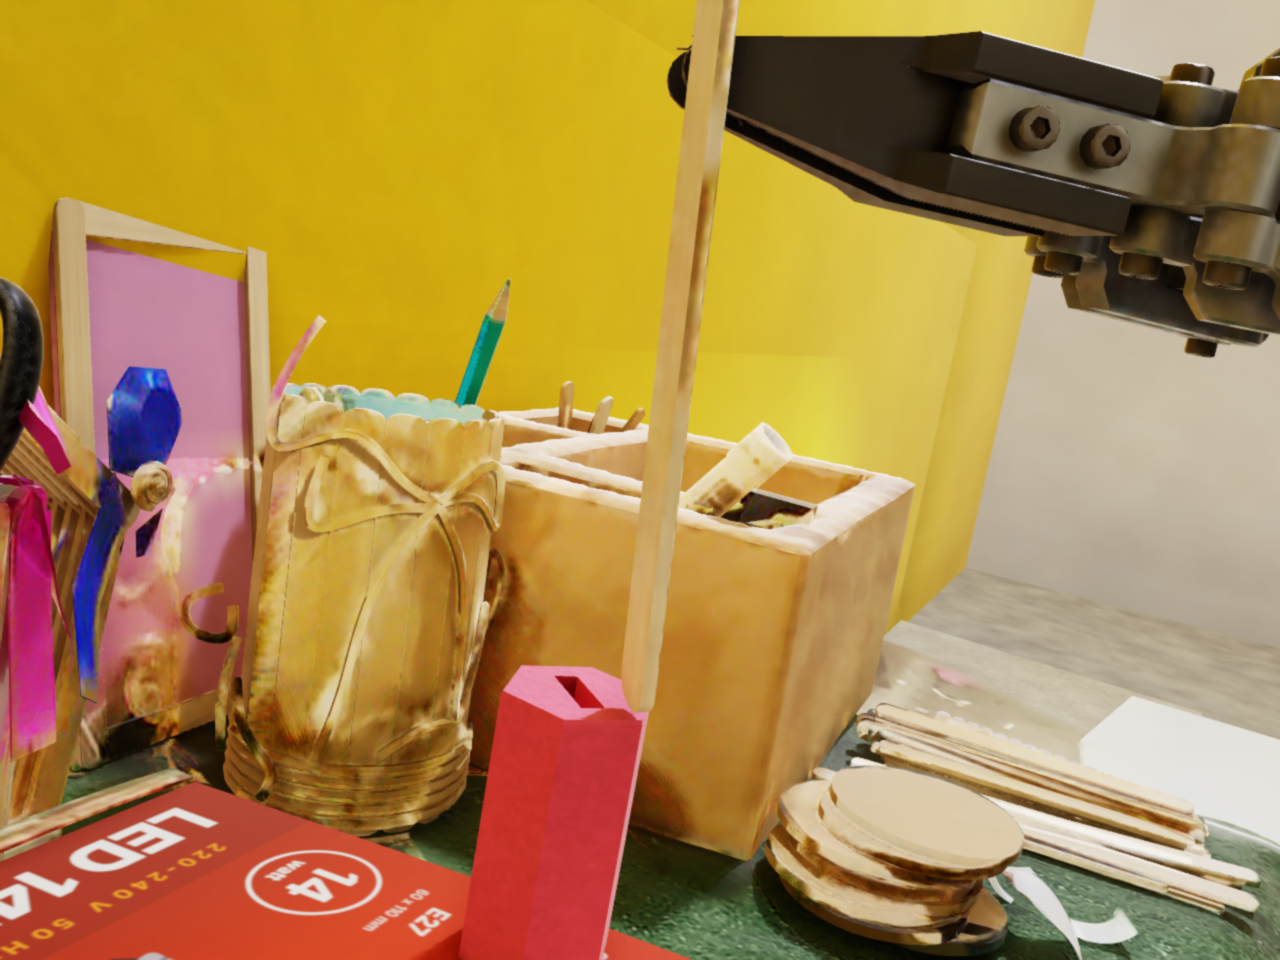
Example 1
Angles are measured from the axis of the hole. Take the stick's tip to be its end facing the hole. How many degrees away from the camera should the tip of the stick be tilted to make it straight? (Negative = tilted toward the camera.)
-5°
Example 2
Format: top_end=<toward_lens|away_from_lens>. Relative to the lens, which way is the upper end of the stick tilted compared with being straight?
top_end=toward_lens
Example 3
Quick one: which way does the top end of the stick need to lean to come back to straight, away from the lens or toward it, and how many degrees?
Away from the lens, 5°
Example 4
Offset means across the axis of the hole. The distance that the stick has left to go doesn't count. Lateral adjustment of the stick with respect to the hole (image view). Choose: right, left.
Left
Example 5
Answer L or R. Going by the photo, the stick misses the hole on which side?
R
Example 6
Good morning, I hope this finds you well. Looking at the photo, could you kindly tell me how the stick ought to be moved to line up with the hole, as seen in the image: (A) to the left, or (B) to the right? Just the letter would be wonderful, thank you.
A
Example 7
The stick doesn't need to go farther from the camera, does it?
Yes, it does.
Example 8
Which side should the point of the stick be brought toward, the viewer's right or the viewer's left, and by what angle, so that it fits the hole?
The viewer's left, 3°
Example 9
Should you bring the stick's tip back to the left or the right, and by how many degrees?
The left, 3°
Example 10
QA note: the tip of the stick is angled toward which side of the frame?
Right
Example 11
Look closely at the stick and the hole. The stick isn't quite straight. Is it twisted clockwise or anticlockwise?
clockwise
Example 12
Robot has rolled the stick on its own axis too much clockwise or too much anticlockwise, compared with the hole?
clockwise
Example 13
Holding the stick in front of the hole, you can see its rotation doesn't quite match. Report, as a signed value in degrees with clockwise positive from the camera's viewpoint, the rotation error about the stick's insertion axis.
+7 degrees
